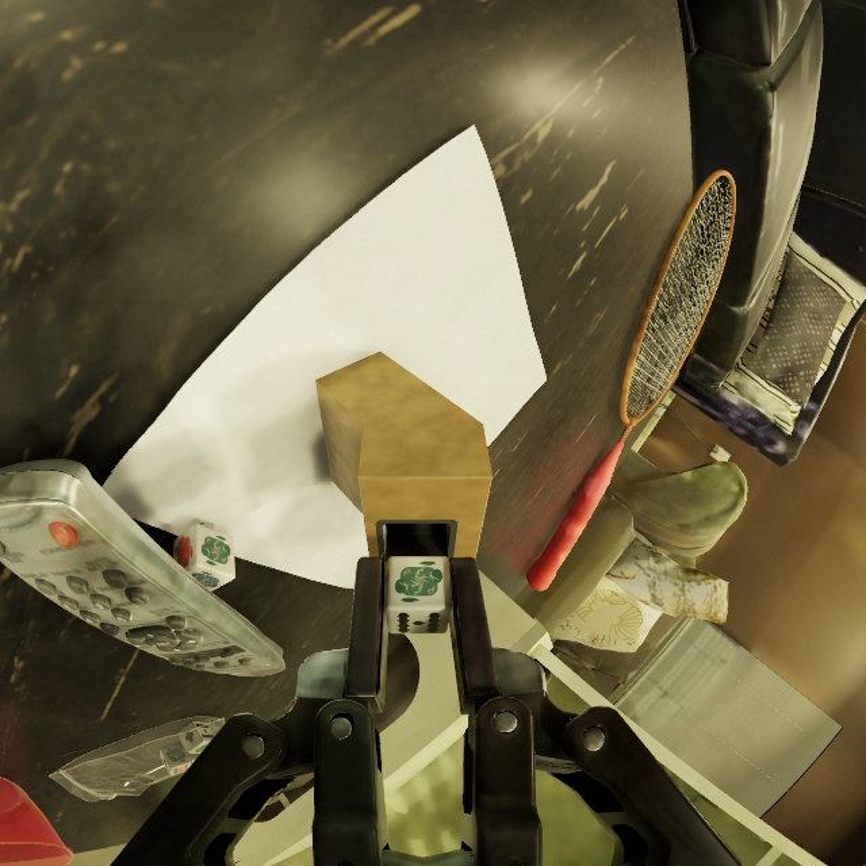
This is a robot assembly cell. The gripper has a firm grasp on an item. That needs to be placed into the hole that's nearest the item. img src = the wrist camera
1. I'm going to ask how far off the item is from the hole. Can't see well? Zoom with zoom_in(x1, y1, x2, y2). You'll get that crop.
zoom_in(320, 450, 520, 650)
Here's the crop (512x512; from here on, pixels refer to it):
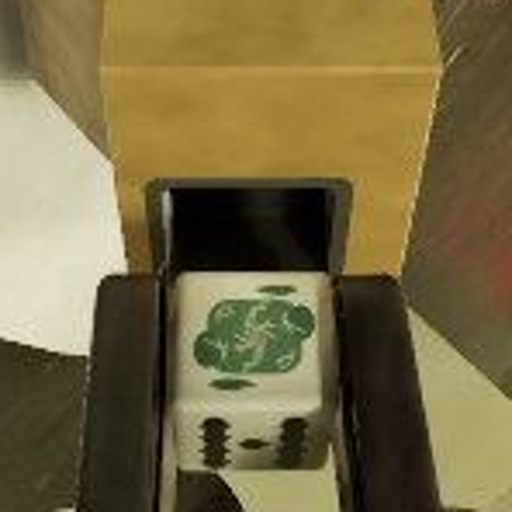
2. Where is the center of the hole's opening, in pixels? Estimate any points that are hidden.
(248, 237)
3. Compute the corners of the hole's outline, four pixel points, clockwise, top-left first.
(160, 188), (337, 188), (326, 279), (169, 280)
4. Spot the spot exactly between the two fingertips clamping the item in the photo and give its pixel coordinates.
(251, 318)
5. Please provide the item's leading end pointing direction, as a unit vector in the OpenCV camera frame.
[-0.04, -0.66, 0.75]
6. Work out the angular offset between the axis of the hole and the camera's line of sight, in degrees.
57
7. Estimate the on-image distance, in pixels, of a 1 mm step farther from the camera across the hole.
4.7
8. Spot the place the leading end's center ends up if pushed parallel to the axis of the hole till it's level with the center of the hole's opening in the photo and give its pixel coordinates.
(250, 208)
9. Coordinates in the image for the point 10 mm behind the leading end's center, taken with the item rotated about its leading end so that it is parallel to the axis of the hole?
(254, 391)
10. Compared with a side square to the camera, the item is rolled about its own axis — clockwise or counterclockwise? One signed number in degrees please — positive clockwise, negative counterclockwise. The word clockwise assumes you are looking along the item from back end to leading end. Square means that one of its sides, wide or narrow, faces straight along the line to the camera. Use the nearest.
2
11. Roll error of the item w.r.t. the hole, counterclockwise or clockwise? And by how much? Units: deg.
1° clockwise
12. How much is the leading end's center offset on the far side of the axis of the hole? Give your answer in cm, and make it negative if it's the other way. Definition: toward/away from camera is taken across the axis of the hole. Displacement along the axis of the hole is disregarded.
-0.60
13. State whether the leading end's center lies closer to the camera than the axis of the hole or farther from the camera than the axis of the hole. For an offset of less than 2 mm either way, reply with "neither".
closer
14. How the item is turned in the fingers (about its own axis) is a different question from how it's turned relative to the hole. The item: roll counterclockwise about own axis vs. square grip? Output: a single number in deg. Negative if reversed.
-1
